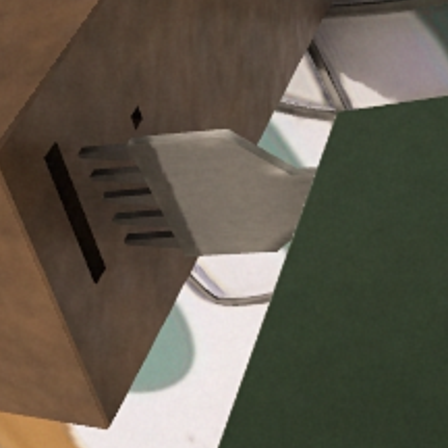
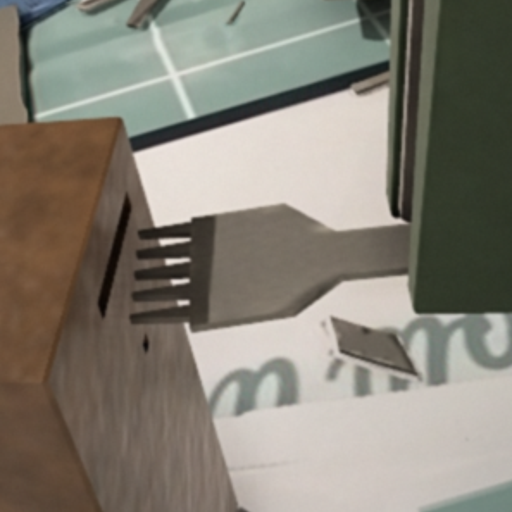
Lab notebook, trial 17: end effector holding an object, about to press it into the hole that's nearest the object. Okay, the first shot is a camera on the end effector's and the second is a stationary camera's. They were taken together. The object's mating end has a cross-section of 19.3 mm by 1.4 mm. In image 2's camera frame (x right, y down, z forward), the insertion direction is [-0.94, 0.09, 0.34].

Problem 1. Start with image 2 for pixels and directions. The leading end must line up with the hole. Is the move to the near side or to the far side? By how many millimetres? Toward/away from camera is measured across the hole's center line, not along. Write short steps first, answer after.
Image 2: leading end at [132, 276], hole at [115, 252]
Image 1: leading end at [101, 197], hole at [76, 215]
Let g be the gap along the axis, d the offset away from image 2's camera, and s the offset downward in image 2
s ≈ 3.2 mm
In image 2 it looks 2.2 mm out along the axis: 0.95 g + 0.3 d = 2.2
In image 1 it looks -2.5 mm across the axis (down is positive): -1.0 d = -2.5
Solving: g = 1.5 mm, d = 2.5 mm
So: near side, 2.5 mm
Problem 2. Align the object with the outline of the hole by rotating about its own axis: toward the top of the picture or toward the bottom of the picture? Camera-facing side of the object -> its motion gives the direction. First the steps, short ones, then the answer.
Across its leading end, its midline runs from [130, 322] to [134, 233]
Matched to the hole, that would run from [129, 320] to [134, 235]
So it's rolled about 3° toward the bottom of the picture
So: up
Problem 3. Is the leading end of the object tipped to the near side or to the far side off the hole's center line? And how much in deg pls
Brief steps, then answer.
If it were straight, the object would be seen about 74° from end-on
It's seen about 79° from end-on
Its tail end leans 79 - 74 = 5° to the far side, so its leading end points to the near side
So: near side, 5°
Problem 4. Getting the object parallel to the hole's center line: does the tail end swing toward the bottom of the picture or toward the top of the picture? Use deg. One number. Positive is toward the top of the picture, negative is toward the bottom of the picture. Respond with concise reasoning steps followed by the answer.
Leading end at [132, 276]
30 mm back along its center line: [358, 251]
If it were straight, that would be at [360, 271]
The difference has a component of 20.2 px toward the top of the picture
At about 7.98 px/mm, that's 20.2 / 7.98 = 2.5 mm
Its tail end leans asin(2.5 / 30) = 5° that way, so its leading end points toward the bottom of the picture
So: -5
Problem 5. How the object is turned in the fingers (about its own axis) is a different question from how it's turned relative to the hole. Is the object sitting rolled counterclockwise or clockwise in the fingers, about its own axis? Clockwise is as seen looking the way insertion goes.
counterclockwise
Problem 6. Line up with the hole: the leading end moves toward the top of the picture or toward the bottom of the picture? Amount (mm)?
up, 3.2 mm
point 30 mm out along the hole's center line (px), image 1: [306, 237]
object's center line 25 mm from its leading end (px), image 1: [283, 191]
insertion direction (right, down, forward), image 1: [-0.90, -0.05, 0.44]
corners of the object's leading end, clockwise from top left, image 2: [133, 230], [135, 236], [131, 325], [129, 319]
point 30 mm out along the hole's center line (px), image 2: [344, 246]
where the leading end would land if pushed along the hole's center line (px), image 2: [121, 276]
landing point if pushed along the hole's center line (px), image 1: [91, 196]
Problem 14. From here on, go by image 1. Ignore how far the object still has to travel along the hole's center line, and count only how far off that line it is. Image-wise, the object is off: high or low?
High
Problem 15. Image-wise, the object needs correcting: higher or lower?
Lower
